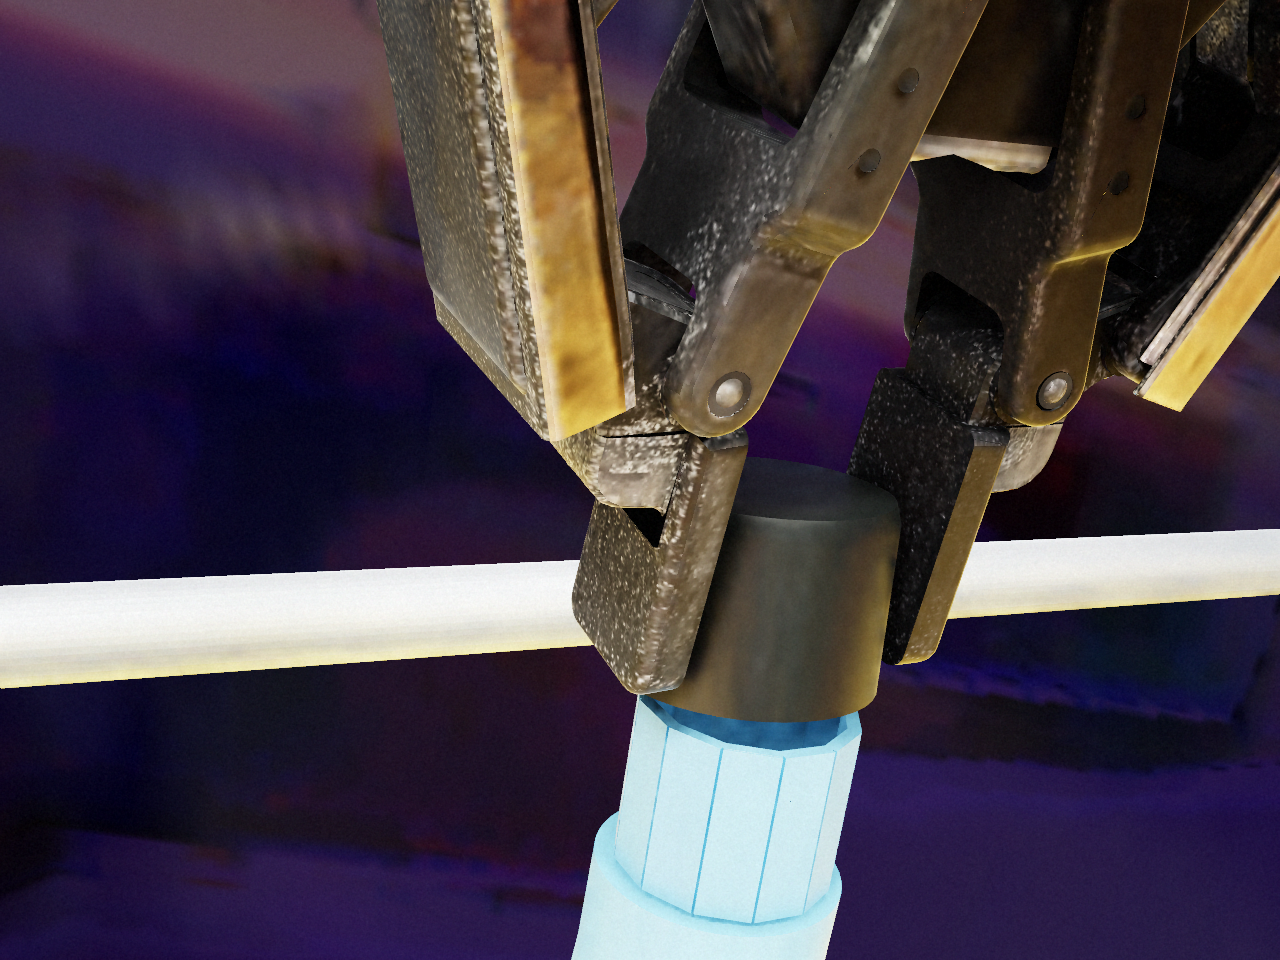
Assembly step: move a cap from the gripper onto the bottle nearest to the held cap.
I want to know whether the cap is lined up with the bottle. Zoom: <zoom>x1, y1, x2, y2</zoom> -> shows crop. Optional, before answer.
<zoom>530, 440, 930, 840</zoom>
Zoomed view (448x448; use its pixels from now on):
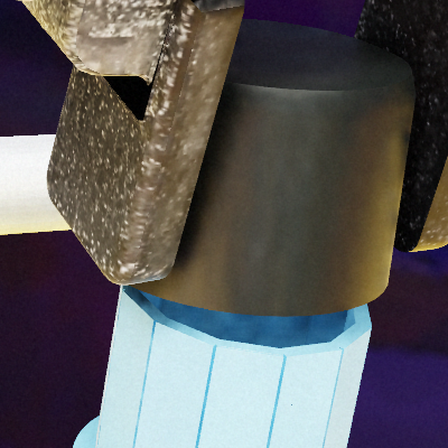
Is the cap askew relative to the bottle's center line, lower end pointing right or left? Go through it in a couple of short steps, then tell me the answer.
Lower end at (239, 261)
20 mm back along its center line: (255, 106)
If it were straight, that would be at (266, 112)
The difference has a component of 11.8 px left
At about 8.21 px/mm, that's 11.8 / 8.21 = 1.4 mm
Its tail end leans asin(1.4 / 20) = 4° that way, so its lower end points right
=> right
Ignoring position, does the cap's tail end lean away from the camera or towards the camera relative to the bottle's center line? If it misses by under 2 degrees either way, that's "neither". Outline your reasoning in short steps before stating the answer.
If it were straight, the cap would be seen about 66° from end-on
It's seen about 71° from end-on
Its tail end leans 71 - 66 = 5° away from the camera, so its lower end points towards the camera
=> away
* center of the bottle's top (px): (246, 293)
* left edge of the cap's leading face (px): (91, 242)
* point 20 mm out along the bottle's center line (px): (273, 145)
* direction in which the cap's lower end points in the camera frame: [-0.09, 0.97, 0.22]
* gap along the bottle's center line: 3.7 mm
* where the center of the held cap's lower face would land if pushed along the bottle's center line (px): (234, 287)
